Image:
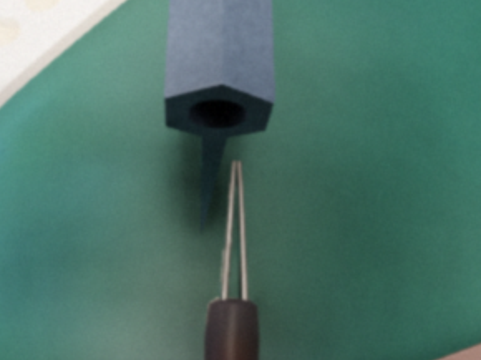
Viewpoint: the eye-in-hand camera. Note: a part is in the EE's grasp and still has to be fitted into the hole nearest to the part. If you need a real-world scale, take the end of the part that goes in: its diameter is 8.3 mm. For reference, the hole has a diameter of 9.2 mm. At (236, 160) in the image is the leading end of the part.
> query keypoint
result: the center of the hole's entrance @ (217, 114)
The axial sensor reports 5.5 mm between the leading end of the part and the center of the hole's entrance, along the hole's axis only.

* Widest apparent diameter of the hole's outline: 61 px
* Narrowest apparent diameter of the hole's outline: 28 px
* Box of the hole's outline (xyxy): [187, 99, 248, 128]
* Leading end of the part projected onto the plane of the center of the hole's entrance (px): (237, 130)
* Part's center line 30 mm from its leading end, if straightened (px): (234, 348)

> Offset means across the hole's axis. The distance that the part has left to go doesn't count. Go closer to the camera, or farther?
Closer.

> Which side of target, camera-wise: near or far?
Far.

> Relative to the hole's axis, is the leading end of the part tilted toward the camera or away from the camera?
Toward

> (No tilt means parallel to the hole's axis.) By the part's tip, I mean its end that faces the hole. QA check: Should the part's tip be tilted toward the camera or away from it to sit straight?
The tip should be tilted 14° away from the camera.

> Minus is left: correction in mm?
-3 mm

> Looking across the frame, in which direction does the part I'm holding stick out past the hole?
To the right.
